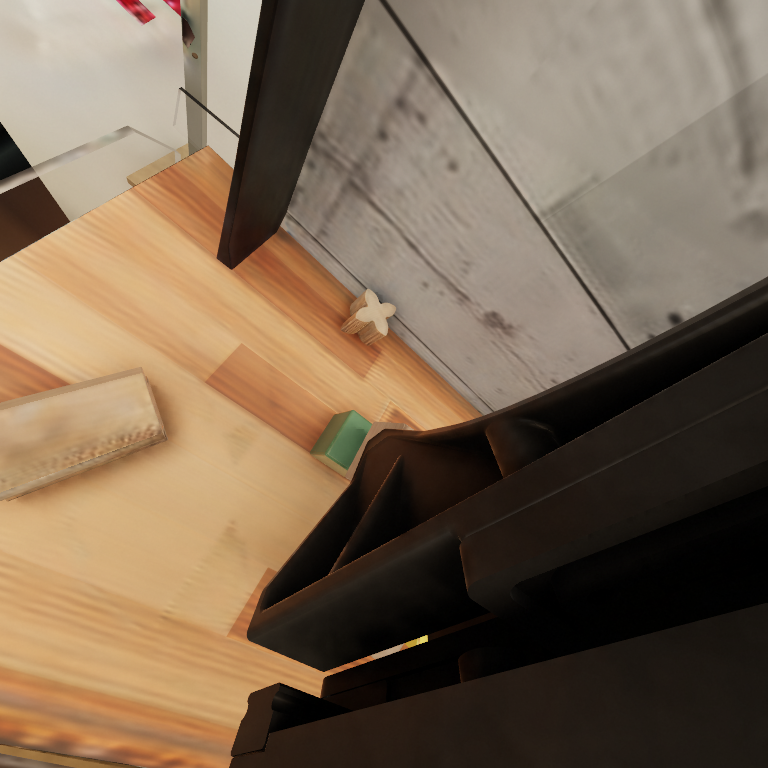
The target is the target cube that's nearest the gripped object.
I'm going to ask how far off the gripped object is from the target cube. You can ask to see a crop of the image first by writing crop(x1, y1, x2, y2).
crop(260, 360, 460, 560)
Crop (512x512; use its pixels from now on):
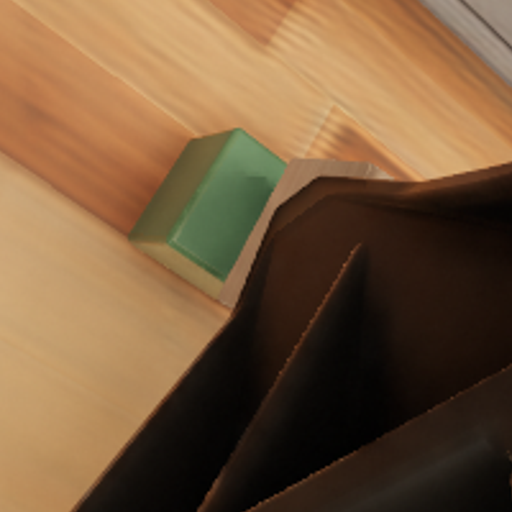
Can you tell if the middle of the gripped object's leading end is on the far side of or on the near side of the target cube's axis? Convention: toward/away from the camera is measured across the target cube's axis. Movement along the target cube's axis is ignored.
far side
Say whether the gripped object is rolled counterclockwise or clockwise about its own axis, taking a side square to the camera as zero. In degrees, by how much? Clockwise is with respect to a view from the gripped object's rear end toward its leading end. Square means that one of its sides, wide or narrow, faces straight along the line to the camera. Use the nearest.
clockwise, 10°
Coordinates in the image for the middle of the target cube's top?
(254, 217)
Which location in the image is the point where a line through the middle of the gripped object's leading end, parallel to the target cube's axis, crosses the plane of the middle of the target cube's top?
(265, 256)
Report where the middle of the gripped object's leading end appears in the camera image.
(315, 261)
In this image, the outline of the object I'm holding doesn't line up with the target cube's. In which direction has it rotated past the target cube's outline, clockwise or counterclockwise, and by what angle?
Counterclockwise, 4°.
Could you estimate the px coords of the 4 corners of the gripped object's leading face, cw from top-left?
(291, 156), (402, 228), (339, 365), (215, 298)
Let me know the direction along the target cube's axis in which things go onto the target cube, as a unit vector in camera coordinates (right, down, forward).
[-0.51, 0.17, 0.84]
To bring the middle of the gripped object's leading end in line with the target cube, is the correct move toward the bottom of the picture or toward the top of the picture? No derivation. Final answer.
up
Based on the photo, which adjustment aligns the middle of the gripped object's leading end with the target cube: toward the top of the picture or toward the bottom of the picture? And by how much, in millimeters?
up, 8.0 mm
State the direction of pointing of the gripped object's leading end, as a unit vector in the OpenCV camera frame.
[-0.47, 0.08, 0.88]
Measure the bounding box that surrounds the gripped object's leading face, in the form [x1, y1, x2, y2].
[215, 156, 402, 365]
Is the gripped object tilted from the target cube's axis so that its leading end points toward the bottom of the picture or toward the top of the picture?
up
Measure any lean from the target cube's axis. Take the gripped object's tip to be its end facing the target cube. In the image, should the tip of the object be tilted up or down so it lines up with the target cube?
down
